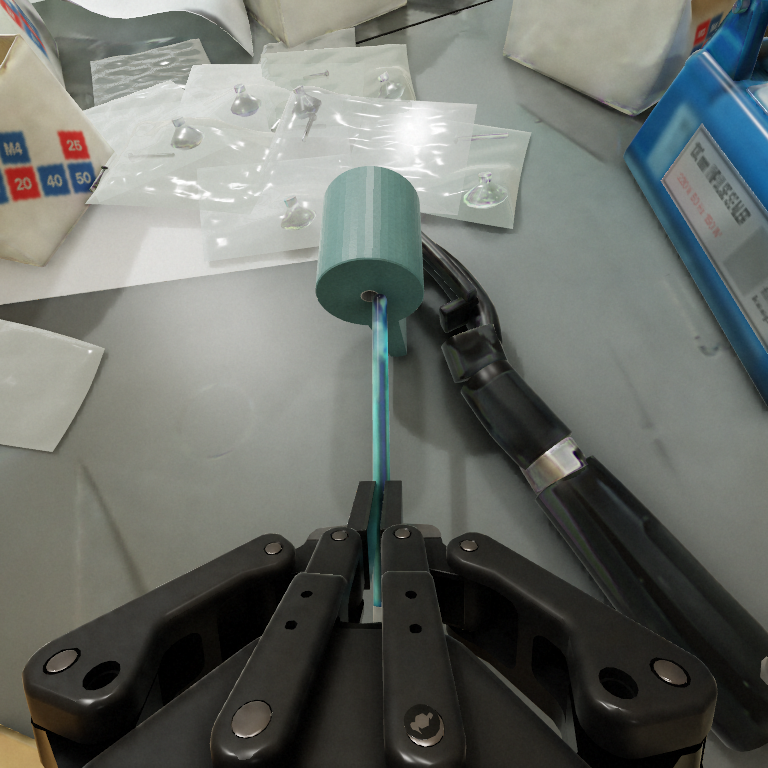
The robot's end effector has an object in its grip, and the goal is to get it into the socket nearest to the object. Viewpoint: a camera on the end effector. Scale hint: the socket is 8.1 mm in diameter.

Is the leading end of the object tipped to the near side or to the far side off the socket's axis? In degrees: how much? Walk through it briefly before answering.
Leading end at [379, 296]
50 mm back along its center line: [380, 395]
If it were straight, that would be at [378, 391]
The difference has a component of 3.6 px to the far side
At about 0.91 px/mm, that's 3.6 / 0.91 = 4.0 mm
Its rear end leans asin(4.0 / 50) = 5° that way, so its leading end points to the near side
=> 5 deg to the near side
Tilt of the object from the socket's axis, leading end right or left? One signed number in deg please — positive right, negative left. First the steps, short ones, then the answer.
Leading end at [379, 296]
50 mm back along its center line: [380, 395]
If it were straight, that would be at [378, 391]
The difference has a component of 1.9 px right
At about 2.29 px/mm, that's 1.9 / 2.29 = 0.8 mm
Its rear end leans asin(0.8 / 50) = 1° that way, so its leading end points left
=> -1
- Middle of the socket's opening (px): [370, 296]
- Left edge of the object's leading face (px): [372, 296]
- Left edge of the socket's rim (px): [361, 296]
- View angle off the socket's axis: 53 deg
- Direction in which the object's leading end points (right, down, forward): [-0.01, -0.94, 0.34]
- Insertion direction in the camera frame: [0.00, -0.91, 0.42]
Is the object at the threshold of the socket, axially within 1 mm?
Yes
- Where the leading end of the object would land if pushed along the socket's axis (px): [379, 296]
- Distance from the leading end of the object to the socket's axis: 4.6 mm
